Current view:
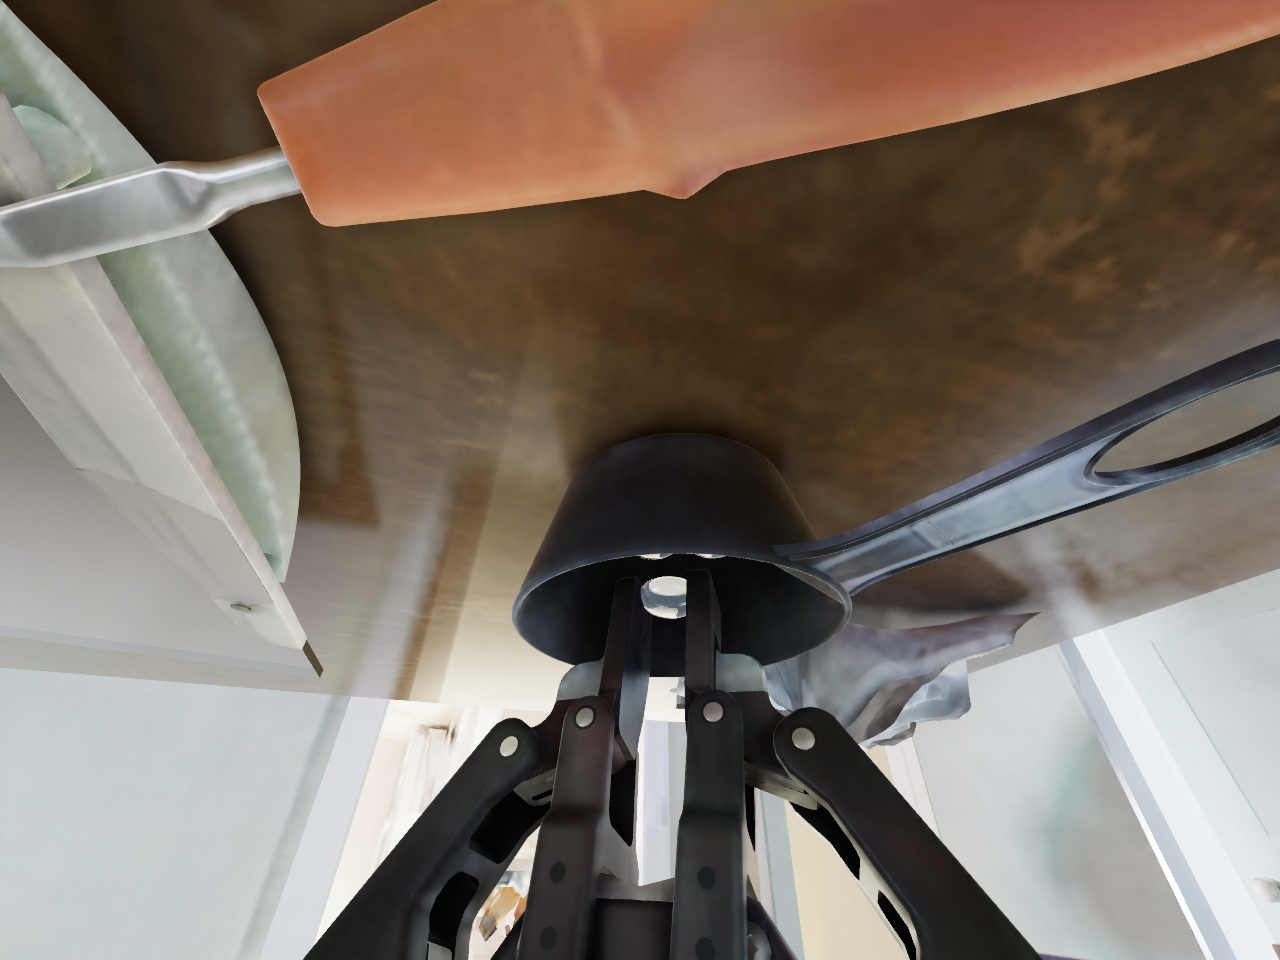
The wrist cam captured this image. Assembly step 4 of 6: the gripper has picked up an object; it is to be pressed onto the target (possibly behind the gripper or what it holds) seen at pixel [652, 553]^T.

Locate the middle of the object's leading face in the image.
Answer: (669, 586)

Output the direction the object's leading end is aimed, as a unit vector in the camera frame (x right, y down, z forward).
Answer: [0.04, -0.79, 0.62]

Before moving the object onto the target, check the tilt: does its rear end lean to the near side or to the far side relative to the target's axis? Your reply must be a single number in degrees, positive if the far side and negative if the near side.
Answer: -1

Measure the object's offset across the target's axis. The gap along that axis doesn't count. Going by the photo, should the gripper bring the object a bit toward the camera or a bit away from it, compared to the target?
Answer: A bit away from the camera, 2.3 mm.

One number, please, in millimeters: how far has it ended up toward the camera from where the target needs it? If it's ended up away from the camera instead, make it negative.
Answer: +2.3 mm

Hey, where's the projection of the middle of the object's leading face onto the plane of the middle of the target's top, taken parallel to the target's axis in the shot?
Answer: (668, 550)

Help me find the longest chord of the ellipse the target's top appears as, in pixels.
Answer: 34 px

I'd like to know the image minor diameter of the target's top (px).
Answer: 16 px

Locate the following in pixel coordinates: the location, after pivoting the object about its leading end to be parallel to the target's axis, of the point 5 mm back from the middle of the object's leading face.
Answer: (669, 601)

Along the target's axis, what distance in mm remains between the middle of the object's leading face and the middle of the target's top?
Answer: 12.8 mm

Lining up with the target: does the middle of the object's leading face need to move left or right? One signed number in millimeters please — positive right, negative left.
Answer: -5.3

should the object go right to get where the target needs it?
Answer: no
